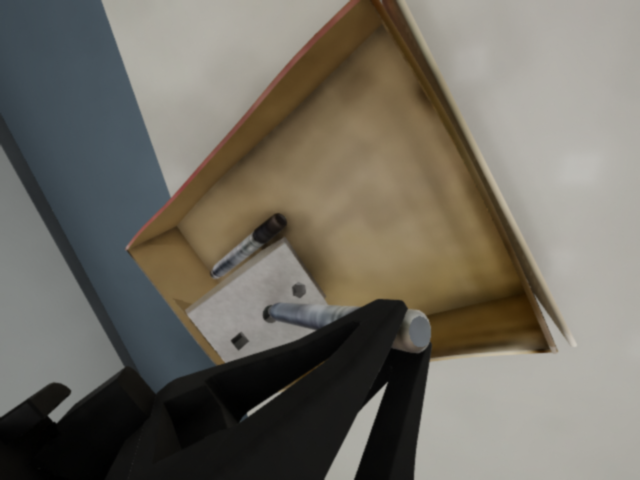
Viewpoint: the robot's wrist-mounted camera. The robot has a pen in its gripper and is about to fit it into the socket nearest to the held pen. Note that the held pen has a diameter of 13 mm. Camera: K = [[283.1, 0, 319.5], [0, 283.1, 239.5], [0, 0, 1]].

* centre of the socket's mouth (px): [271, 313]
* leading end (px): [272, 310]
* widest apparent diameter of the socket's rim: 19 px
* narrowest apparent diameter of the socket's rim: 17 px
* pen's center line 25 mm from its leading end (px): [283, 312]
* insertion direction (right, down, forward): [-0.45, 0.15, 0.88]
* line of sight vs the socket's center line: 18 degrees
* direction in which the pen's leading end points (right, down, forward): [-0.46, 0.17, 0.87]
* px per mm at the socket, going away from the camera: 1.2
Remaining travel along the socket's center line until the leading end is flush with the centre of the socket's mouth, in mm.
Hard to tell from this far: roughly 0 to 12 mm. A closer look would settle it.
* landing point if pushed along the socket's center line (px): [269, 310]
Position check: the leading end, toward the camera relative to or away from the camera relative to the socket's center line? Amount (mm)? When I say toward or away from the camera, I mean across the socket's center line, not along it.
2.6 mm toward
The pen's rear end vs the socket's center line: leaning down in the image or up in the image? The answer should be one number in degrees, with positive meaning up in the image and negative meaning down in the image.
+2
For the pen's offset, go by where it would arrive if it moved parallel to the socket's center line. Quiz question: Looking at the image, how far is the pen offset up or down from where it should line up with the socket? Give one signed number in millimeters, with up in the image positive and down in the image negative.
+2.4 mm
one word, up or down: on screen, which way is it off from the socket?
up
